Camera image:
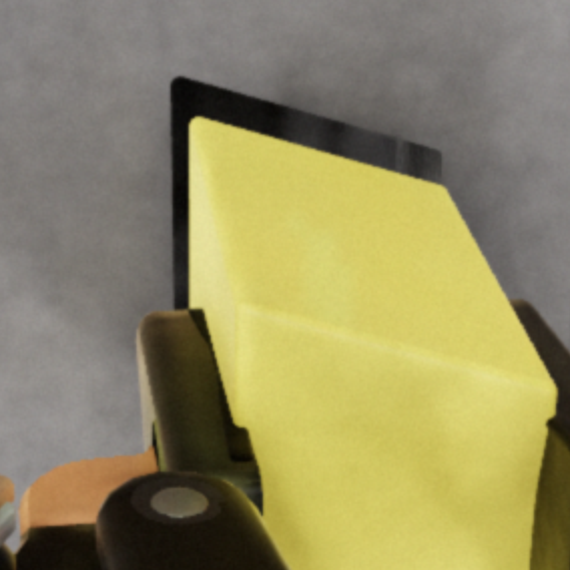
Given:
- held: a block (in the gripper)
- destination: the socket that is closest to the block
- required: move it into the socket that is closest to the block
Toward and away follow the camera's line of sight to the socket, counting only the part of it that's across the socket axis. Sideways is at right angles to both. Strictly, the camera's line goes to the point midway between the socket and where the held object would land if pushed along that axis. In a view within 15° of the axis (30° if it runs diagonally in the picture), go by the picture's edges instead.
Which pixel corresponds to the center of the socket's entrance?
(305, 290)

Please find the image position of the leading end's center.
(313, 316)

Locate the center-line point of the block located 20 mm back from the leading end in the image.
(346, 416)

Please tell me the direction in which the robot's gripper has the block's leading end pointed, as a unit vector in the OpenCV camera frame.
[0.00, -0.40, 0.91]

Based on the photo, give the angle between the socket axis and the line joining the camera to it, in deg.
24.2

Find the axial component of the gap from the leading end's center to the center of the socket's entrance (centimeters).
0.81

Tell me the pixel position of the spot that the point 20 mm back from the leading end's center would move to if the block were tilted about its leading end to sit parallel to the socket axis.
(344, 399)

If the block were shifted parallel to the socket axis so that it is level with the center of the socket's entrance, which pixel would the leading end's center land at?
(302, 287)

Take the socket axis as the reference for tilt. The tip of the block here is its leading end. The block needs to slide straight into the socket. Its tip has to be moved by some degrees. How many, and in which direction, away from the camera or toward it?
5.4 degrees, away from the camera.

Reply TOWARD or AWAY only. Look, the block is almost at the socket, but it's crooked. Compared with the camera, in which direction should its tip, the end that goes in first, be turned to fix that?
AWAY
